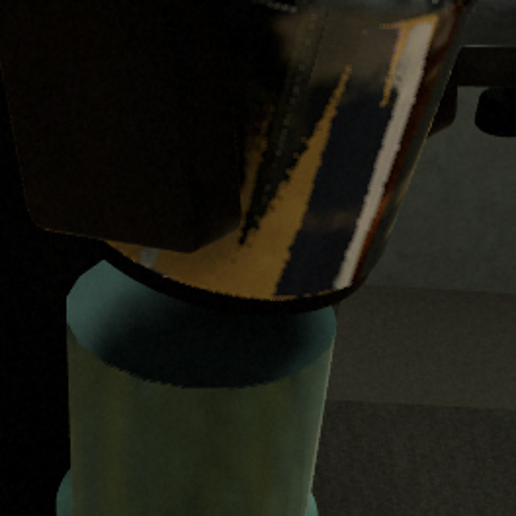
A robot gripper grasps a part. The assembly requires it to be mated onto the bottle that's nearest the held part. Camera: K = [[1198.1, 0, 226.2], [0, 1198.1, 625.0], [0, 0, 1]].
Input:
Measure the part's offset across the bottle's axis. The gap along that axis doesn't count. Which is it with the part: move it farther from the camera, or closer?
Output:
Move it closer to the camera, 2.4 mm.
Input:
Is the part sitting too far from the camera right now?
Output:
Yes
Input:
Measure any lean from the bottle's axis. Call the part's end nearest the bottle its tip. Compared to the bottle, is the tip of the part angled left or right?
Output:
Left.
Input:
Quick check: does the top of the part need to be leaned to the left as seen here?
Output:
Yes.
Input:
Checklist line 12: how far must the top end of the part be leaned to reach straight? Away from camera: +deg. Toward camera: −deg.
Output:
5°
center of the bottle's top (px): (201, 308)
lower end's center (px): (221, 215)
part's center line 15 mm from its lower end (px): (250, 89)
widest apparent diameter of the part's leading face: 321 px
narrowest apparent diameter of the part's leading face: 176 px
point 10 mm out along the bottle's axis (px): (207, 229)
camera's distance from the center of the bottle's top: 14.7 cm
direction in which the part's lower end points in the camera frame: [-0.21, 0.61, 0.76]
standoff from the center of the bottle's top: 10.6 mm
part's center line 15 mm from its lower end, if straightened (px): (233, 80)
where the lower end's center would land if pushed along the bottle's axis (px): (214, 298)
